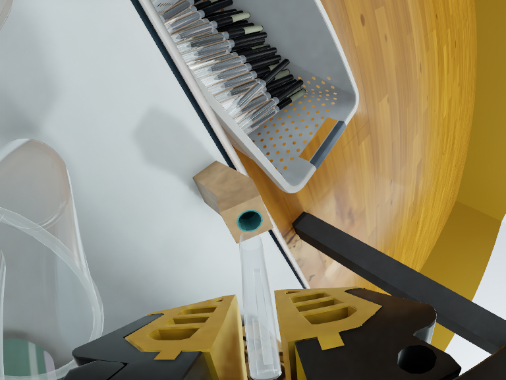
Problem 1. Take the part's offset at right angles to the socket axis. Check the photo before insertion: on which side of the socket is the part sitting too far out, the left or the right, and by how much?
The left, 3 mm

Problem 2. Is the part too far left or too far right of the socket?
left

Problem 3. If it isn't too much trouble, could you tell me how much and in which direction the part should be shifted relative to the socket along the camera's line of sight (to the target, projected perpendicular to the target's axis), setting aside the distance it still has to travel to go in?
3 mm toward the camera

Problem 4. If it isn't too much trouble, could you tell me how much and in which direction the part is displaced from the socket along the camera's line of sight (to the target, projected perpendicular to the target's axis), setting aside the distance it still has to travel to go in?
3 mm away from the camera

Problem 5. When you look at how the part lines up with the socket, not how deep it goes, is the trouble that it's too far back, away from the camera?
Yes

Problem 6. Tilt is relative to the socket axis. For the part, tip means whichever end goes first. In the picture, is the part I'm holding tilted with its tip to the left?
No
